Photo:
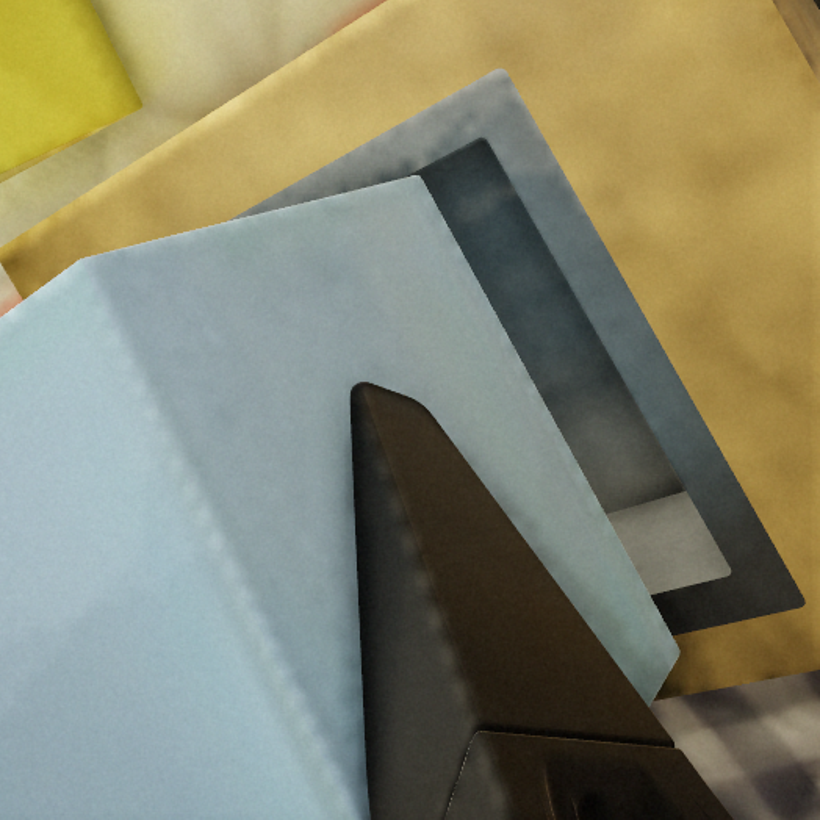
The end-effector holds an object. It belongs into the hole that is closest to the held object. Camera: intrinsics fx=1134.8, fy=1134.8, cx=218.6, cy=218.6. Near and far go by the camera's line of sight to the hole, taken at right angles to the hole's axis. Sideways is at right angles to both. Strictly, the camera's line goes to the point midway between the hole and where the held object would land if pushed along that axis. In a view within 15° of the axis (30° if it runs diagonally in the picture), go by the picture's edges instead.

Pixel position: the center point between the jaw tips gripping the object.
(179, 501)
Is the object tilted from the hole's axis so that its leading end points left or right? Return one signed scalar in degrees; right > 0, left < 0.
12
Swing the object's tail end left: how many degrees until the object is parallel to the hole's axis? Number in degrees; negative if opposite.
-12
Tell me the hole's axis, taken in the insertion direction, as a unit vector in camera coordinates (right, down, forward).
[0.45, -0.32, 0.83]
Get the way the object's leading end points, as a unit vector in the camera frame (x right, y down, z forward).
[0.58, -0.13, 0.80]
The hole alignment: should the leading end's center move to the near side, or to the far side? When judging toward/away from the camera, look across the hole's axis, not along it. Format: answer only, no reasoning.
Near side
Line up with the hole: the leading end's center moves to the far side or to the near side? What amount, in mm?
5.1 mm to the near side
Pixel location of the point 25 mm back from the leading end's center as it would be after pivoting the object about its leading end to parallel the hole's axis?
(275, 607)
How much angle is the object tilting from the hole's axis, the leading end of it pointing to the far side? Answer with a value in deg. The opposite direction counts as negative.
5
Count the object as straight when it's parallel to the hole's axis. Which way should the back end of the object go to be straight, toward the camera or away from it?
Away from the camera, by 5°.
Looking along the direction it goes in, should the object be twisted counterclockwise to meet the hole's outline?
No.
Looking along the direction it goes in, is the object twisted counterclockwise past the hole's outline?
Yes.
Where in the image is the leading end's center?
(354, 491)
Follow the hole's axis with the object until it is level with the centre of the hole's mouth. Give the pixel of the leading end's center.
(378, 455)
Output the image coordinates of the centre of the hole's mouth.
(402, 435)
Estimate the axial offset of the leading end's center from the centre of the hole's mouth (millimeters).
9.6
